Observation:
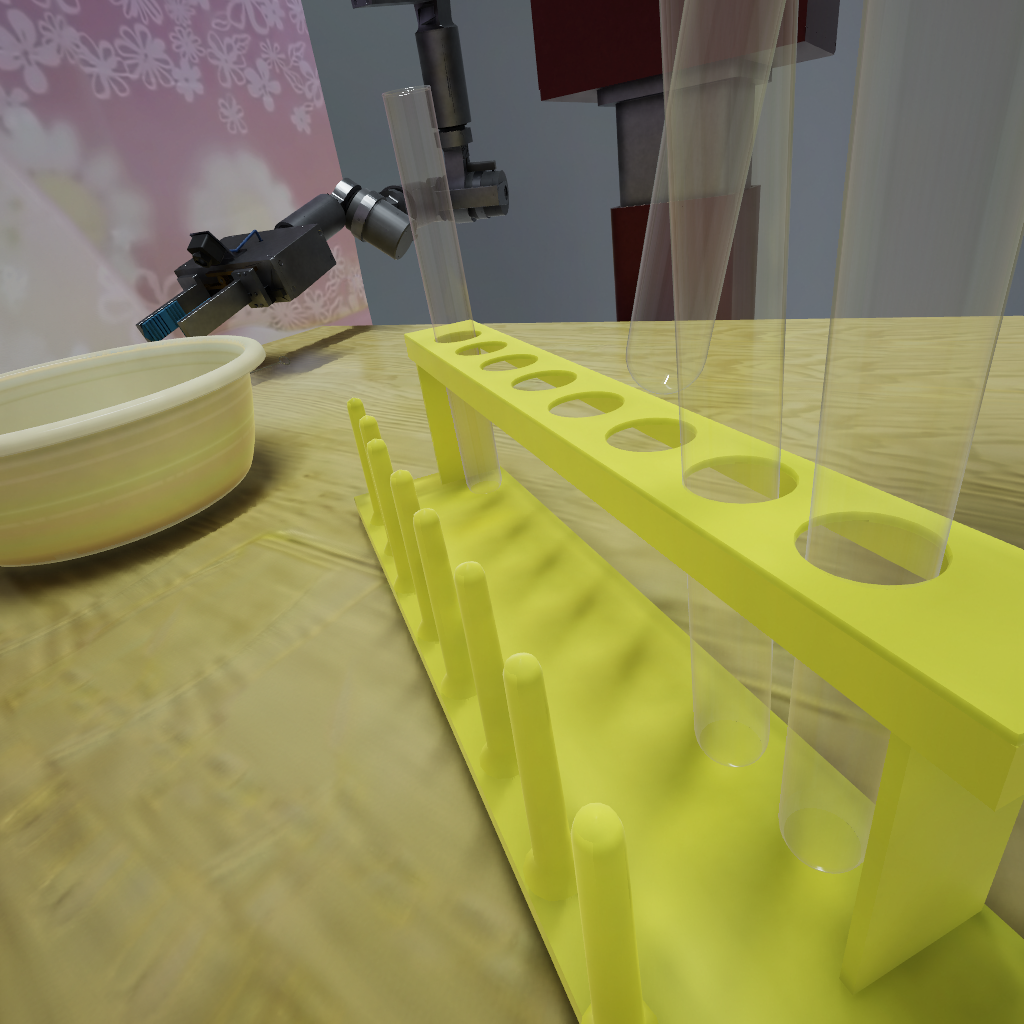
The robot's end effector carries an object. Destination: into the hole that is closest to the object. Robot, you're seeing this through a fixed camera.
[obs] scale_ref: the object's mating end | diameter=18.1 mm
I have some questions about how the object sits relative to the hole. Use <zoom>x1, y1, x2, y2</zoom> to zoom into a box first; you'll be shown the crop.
<zoom>570, 310, 750, 490</zoom>
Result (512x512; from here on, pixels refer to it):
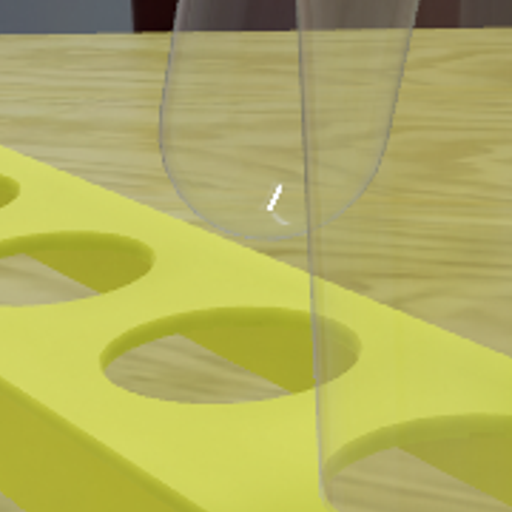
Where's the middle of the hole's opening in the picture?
(228, 352)
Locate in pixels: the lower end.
(250, 236)
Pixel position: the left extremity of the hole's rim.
(101, 359)
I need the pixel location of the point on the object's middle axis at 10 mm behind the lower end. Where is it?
(274, 116)
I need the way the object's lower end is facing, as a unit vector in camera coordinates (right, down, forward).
[-0.10, 0.91, 0.41]
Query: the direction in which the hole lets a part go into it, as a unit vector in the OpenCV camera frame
[0.14, 0.87, 0.47]
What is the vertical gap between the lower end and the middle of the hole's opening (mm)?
10
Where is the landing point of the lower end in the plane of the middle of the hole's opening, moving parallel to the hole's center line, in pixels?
(253, 348)
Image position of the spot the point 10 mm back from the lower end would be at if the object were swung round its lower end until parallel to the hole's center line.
(247, 118)
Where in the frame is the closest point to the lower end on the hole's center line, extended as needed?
(224, 241)
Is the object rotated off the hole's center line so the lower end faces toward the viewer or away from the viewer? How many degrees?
6° toward
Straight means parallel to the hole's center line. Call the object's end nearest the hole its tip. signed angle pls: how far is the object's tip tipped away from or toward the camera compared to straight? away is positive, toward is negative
-6°
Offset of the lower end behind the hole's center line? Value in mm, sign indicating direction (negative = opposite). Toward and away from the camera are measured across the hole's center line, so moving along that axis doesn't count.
1
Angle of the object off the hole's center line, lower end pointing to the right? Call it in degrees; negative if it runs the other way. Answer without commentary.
-12
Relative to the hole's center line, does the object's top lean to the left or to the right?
right
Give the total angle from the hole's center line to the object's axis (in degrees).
14
